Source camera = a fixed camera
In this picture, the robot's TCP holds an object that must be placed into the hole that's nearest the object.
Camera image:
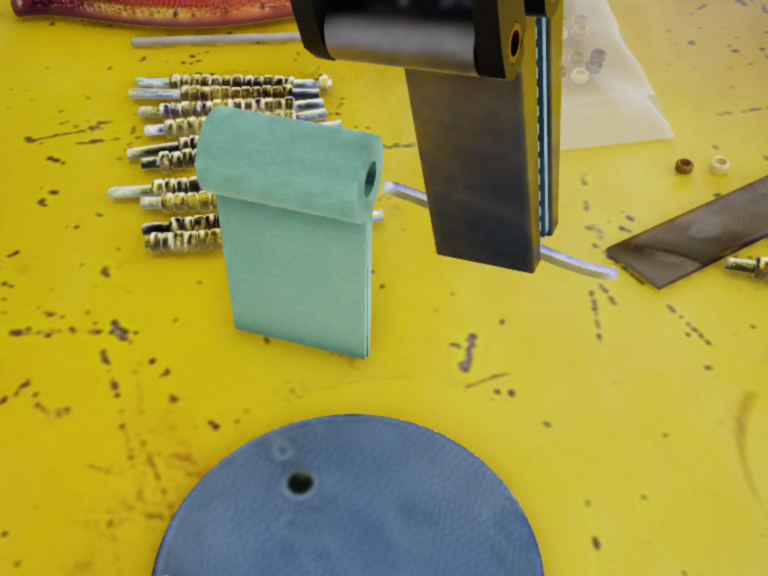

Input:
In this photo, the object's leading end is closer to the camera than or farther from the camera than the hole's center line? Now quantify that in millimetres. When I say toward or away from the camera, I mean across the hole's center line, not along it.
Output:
1 mm farther

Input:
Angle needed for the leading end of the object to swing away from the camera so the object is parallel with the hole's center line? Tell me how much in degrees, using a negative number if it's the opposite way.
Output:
3.5

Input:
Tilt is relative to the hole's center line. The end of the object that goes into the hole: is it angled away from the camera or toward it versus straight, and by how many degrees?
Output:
Toward the camera, 3.5°

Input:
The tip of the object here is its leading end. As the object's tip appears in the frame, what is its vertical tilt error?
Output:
Tip tilted up

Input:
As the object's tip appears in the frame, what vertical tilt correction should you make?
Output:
Tip tilted down
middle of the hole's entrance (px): (370,179)
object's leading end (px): (382,185)
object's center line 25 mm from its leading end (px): (481,225)
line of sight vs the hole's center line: 75.8 degrees
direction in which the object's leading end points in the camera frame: [-0.91, -0.39, 0.12]
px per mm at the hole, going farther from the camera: 1.1
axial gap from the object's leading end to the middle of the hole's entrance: 3 mm
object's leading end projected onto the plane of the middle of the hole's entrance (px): (371,182)
